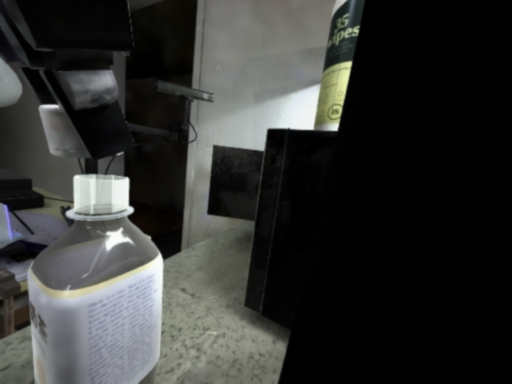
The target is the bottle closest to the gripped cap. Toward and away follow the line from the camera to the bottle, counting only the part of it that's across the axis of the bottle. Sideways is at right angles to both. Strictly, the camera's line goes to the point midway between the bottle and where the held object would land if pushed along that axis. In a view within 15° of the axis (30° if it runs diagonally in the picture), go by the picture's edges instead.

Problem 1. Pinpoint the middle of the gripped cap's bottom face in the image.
x=90, y=151
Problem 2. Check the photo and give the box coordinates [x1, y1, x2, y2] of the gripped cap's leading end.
[50, 145, 124, 159]
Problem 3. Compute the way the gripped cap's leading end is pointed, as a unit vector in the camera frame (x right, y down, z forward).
[-0.16, 0.92, 0.37]
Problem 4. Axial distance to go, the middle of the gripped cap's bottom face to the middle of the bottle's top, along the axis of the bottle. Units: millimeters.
14.0 mm
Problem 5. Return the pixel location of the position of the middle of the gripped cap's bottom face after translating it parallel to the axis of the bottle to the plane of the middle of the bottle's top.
x=90, y=176
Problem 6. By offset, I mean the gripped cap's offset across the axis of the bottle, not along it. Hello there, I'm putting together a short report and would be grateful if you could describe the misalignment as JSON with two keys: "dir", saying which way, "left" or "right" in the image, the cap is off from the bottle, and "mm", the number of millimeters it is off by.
{"dir": "left", "mm": 5.7}
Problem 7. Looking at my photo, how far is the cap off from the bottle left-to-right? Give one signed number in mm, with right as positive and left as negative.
-5.7 mm
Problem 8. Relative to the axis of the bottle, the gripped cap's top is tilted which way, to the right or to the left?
left
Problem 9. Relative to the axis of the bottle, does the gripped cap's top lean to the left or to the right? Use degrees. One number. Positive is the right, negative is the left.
-7
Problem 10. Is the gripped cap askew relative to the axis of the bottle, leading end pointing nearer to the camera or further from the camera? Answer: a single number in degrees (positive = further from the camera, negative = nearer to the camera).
11
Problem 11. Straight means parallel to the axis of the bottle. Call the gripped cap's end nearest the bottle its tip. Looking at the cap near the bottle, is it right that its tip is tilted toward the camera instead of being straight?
No
